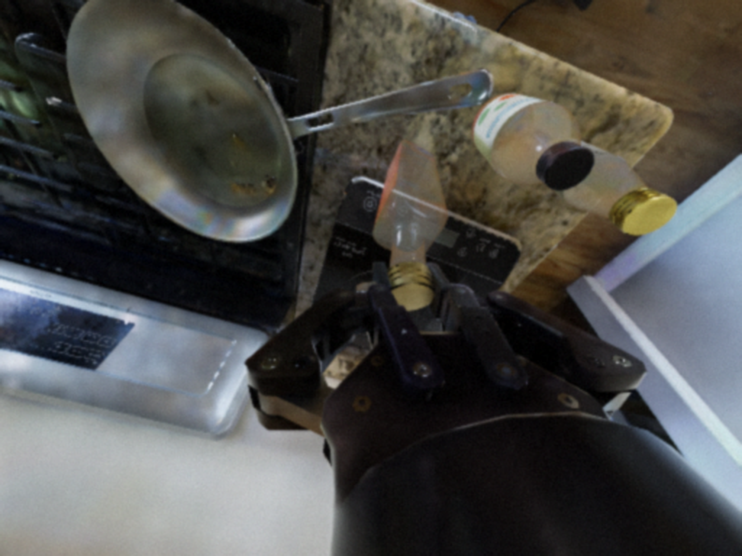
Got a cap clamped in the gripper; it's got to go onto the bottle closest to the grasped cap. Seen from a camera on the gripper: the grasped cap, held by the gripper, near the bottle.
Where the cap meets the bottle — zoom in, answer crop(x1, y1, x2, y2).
crop(360, 200, 510, 350)
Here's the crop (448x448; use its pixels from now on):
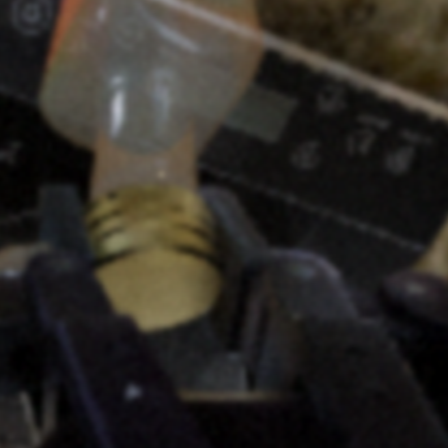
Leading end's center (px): [140, 230]
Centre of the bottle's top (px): [142, 217]
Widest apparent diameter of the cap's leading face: 143 px
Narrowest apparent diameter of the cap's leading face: 87 px
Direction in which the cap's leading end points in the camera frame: [-0.03, -0.78, 0.62]
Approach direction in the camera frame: [0.13, -0.64, 0.75]
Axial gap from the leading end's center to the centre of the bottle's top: 6.4 mm
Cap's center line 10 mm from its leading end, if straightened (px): [139, 261]
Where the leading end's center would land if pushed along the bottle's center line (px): [141, 211]

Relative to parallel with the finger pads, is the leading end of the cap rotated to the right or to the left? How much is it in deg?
0°

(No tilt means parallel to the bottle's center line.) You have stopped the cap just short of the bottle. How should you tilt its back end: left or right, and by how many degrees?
Left, 8°

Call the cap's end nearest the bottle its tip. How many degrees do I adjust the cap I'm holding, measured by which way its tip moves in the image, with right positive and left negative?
8°

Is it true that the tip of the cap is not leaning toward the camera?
No

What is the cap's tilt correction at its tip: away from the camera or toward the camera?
The tip needs 12° away from the camera.
